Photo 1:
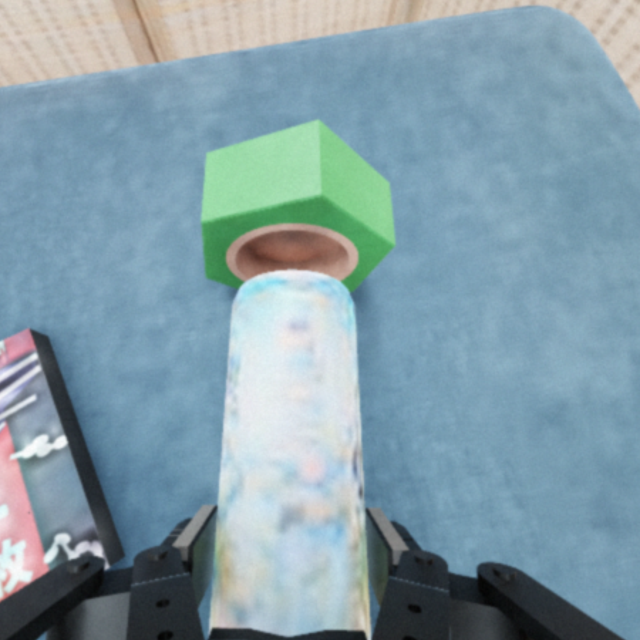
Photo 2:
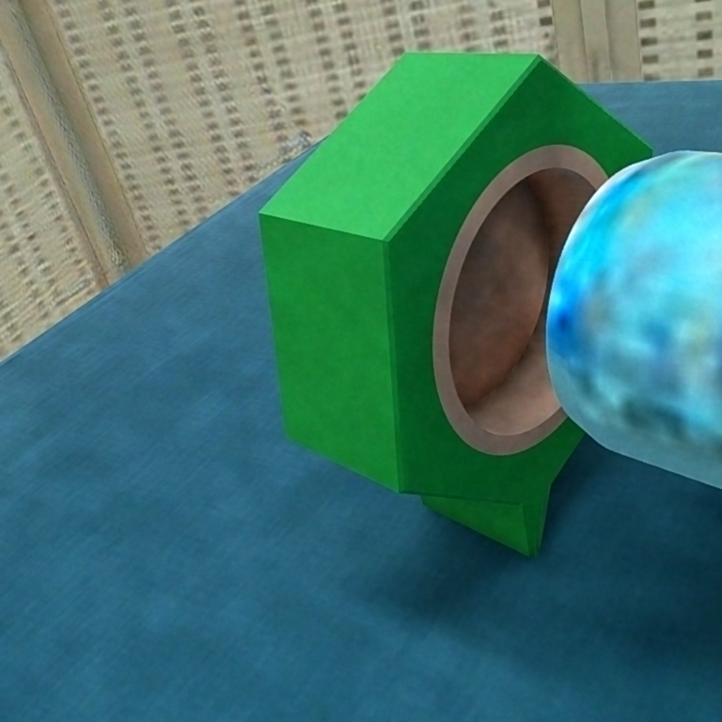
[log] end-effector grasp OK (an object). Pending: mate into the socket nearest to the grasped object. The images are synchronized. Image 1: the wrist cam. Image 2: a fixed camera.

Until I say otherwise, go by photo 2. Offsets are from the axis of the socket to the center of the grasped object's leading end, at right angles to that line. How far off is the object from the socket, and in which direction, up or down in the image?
5 mm up
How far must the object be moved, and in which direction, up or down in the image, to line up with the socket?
5 mm down
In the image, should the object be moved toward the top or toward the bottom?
Bottom
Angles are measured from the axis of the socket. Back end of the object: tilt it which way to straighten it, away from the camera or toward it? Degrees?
Away from the camera, 2°
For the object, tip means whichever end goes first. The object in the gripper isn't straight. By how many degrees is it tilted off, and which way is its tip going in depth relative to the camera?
2°, tip away from the camera
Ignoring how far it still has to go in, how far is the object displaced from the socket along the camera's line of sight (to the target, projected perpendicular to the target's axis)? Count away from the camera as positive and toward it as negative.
-3 mm
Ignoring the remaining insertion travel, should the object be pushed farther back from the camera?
Yes.
